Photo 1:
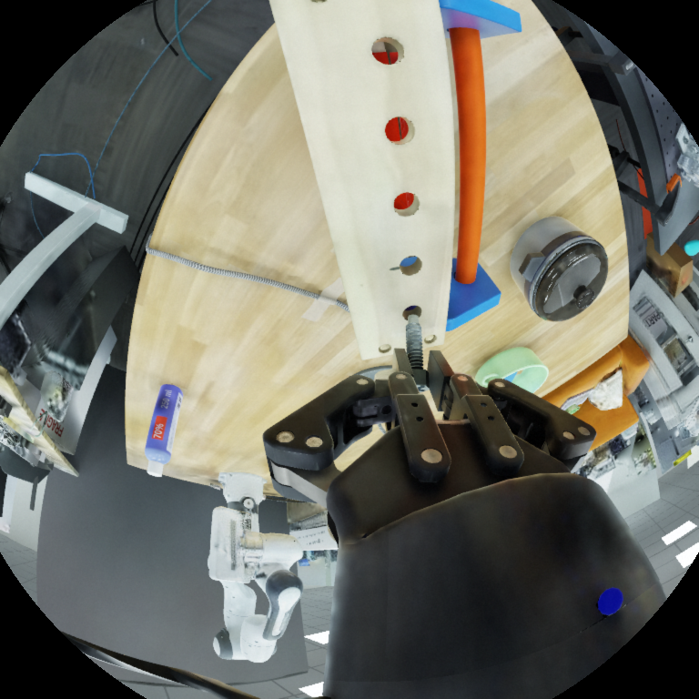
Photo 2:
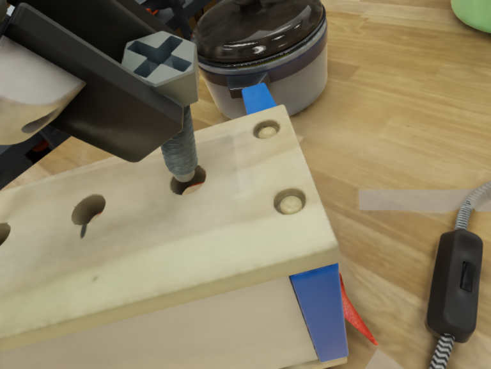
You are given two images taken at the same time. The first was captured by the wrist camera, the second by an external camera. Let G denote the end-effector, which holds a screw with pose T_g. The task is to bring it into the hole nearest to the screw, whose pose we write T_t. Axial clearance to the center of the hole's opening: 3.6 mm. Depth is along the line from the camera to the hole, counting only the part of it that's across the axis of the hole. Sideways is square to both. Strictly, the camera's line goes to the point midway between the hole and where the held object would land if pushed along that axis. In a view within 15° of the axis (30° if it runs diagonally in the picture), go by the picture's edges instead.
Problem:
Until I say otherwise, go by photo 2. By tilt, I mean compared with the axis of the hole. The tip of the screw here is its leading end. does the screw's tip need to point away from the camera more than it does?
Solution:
no
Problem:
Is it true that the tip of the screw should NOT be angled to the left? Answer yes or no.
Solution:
yes
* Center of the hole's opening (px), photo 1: (412, 313)
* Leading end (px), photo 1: (413, 316)
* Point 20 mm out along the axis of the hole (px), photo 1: (420, 333)
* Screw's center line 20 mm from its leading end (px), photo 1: (414, 342)
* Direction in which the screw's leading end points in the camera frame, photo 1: [0.06, -0.91, 0.40]
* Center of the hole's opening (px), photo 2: (187, 179)
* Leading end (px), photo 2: (184, 174)
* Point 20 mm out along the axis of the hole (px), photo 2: (165, 140)
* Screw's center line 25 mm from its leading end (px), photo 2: (174, 129)
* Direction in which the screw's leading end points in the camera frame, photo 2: [-0.03, 0.52, 0.86]
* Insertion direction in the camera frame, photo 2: [0.25, 0.63, 0.74]
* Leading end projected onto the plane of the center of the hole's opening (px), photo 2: (188, 180)
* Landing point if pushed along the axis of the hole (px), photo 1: (411, 313)
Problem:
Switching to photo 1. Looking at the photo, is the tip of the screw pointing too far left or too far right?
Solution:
It's pointing too far right.
